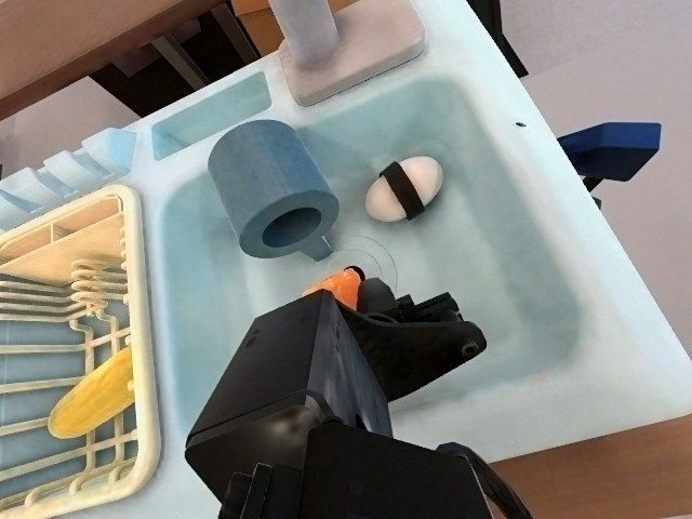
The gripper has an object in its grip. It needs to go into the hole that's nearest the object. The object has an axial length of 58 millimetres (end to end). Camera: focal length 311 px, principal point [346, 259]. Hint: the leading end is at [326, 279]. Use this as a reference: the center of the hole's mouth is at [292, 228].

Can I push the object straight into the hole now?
Not yet. Tilt the object's rear end 16.1 degrees closer to the camera, pivoting on its leading end. Shift the object 3 mm left and 6 mm closer to the camera. Then slide it straight in.
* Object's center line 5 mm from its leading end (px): [330, 287]
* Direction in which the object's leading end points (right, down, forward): [-0.47, -0.88, 0.07]
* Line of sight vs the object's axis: 87.4 degrees
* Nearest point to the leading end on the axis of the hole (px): [318, 279]
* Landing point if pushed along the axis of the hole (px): [300, 230]
